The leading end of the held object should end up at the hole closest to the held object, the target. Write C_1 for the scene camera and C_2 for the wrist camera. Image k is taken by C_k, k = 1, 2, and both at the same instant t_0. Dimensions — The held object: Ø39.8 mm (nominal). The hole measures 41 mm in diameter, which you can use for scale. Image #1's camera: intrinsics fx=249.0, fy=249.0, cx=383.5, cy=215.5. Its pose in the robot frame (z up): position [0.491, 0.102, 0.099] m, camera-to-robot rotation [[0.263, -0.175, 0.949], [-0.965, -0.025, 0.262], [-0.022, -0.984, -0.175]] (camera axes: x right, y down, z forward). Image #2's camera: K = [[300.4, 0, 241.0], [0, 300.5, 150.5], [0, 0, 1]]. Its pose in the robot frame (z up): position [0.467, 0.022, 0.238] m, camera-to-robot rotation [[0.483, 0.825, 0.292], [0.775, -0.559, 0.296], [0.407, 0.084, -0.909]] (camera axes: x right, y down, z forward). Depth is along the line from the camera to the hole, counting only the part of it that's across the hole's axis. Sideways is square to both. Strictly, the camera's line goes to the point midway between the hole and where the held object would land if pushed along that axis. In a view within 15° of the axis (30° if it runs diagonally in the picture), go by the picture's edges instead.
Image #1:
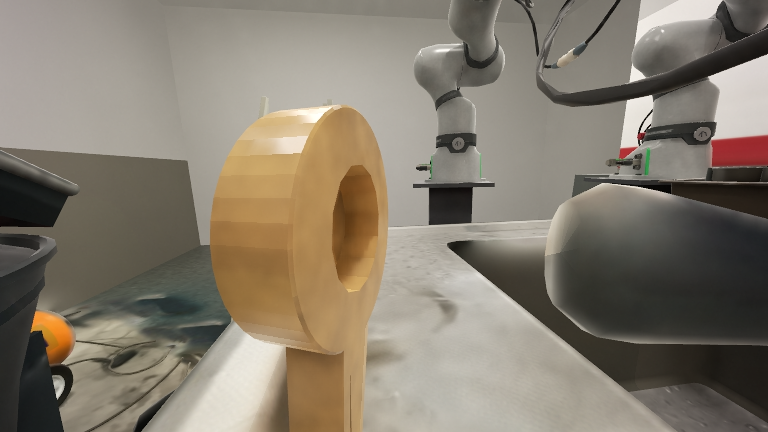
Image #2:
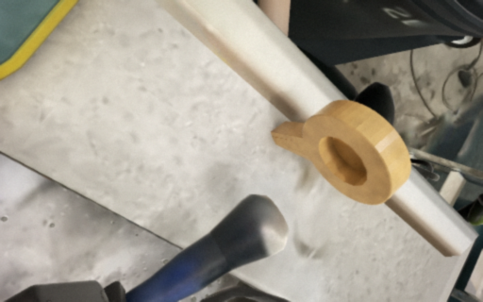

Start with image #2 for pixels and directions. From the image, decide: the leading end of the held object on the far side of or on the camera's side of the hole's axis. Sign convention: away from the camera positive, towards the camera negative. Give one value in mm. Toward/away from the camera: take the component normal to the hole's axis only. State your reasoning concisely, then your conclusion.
Image #2: leading end at (275, 214), hole at (341, 161)
Image #1: leading end at (560, 252), hole at (360, 227)
Let g be the gap along the axis, d the offset away from image #2's camera, and s the offset downward in image #2
s ≈ -0.9 mm
In image #2 it looks 52.8 mm out along the axis: 0.86 g + 0.51 d = 52.8
In image #1 it looks 4.7 mm across the axis (down is positive): 0.7 d - 0.71 s = 4.7
Solving: g = 58.0 mm, d = 5.8 mm
Answer: 5.8
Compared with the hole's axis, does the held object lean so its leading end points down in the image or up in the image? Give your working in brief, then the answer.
Leading end at (275, 214)
50 mm back along its center line: (207, 258)
If it were straight, that would be at (212, 267)
The difference has a component of 10.5 px up in the image
At about 1.73 px/mm, that's 10.5 / 1.73 = 6.1 mm
Its tail end leans asin(6.1 / 50) = 7° that way, so its leading end points down in the image
Answer: down
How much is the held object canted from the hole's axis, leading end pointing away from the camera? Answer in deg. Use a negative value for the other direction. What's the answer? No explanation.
-1
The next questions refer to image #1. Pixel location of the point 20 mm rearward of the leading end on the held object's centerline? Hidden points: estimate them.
(653, 265)
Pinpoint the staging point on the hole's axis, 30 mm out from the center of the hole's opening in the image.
(456, 231)
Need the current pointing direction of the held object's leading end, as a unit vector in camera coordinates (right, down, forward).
[-0.93, -0.12, 0.34]
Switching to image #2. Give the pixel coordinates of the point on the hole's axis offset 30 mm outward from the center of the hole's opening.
(310, 187)
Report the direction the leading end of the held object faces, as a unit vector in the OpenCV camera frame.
[0.85, -0.47, 0.25]
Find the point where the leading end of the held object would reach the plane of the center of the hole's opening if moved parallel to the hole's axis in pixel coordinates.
(337, 163)
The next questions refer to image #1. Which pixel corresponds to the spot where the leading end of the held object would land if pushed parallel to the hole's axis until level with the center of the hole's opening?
(363, 241)
